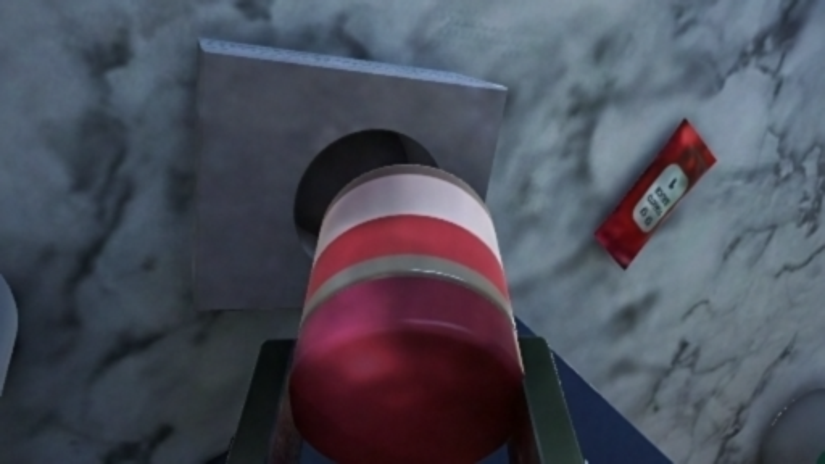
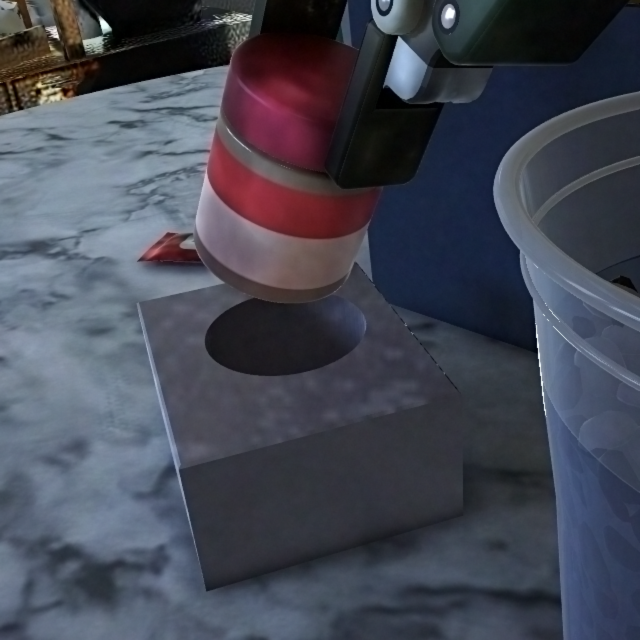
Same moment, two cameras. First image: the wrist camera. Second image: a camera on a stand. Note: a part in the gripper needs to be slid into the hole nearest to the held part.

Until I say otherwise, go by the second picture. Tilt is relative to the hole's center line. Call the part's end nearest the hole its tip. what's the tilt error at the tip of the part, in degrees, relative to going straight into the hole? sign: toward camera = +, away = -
-14.2°
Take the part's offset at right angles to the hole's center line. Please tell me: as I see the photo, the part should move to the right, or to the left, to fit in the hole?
To the right
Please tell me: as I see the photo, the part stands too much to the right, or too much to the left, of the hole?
Too much to the left
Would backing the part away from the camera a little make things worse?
Yes
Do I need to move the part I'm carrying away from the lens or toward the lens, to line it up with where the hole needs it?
I need to move it toward the lens.
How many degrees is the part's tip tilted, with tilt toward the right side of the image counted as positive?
-18.9°
